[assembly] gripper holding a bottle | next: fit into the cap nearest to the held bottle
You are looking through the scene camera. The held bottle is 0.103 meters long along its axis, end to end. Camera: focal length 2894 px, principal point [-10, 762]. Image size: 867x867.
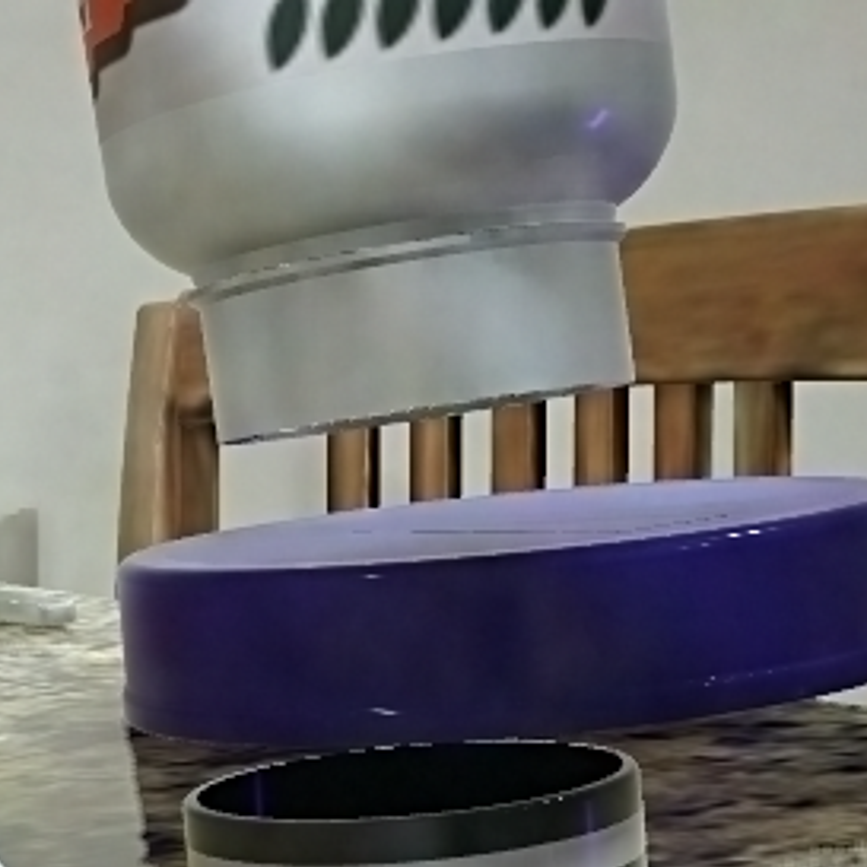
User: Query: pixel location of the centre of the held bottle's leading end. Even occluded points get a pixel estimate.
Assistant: [424, 413]
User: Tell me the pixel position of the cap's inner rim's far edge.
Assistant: [406, 746]
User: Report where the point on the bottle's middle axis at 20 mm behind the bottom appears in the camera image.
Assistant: [393, 188]
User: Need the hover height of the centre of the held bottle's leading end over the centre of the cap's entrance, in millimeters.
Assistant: 31.3 mm
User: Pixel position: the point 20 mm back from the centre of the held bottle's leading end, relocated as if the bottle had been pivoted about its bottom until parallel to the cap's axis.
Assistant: [405, 185]
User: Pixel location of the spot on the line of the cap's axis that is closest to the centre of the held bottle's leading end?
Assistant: [376, 422]
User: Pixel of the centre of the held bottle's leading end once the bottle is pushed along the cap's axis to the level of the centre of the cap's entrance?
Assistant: [454, 761]
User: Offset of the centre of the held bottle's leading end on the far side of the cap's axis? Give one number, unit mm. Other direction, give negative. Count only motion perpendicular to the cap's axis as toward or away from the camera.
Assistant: 7.3
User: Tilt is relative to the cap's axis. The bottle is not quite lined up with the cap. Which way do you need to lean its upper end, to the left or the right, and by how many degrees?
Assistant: To the right, 3°
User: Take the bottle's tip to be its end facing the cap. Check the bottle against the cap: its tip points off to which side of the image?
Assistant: Right
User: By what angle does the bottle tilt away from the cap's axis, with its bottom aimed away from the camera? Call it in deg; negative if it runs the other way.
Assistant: -4
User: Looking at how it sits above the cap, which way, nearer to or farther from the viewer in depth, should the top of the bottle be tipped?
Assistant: Toward the viewer
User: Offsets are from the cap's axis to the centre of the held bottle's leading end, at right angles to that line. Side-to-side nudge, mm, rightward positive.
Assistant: -4.3 mm
